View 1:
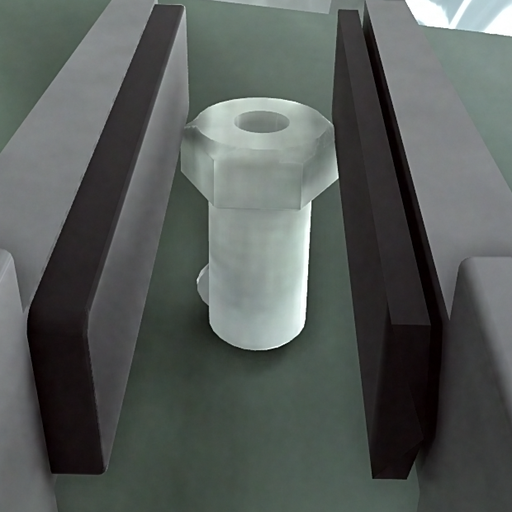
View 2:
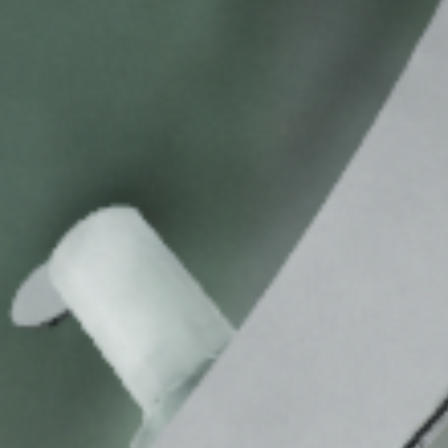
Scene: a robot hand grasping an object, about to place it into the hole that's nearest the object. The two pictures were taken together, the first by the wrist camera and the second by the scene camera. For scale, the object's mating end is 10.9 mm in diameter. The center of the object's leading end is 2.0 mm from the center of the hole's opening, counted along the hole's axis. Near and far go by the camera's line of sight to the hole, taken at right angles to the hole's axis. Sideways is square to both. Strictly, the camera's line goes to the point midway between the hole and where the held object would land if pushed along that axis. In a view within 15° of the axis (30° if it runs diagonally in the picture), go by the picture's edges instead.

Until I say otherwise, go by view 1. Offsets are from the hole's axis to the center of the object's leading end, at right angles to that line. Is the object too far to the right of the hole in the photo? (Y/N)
Y
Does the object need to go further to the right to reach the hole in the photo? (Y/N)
N
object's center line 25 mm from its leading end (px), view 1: (261, 121)
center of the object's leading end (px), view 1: (257, 321)
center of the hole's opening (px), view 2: (56, 291)
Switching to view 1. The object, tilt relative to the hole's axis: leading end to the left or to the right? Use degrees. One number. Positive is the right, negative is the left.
+5.1
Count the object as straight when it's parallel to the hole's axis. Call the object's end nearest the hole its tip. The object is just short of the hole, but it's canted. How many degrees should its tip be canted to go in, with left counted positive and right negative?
+5.1°
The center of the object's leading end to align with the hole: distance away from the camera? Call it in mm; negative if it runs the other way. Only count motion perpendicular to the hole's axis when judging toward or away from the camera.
+7.8
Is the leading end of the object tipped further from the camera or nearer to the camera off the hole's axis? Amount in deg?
nearer, 7.2°
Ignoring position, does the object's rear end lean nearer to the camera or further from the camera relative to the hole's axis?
further
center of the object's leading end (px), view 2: (91, 242)
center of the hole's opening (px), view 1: (242, 285)
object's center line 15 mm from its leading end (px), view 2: (179, 357)
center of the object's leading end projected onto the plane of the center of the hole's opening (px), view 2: (80, 230)
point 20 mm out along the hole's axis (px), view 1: (258, 151)
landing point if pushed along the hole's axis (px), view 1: (255, 334)
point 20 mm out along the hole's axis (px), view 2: (169, 427)
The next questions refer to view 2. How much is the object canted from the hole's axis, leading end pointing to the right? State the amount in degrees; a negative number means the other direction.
+4.1
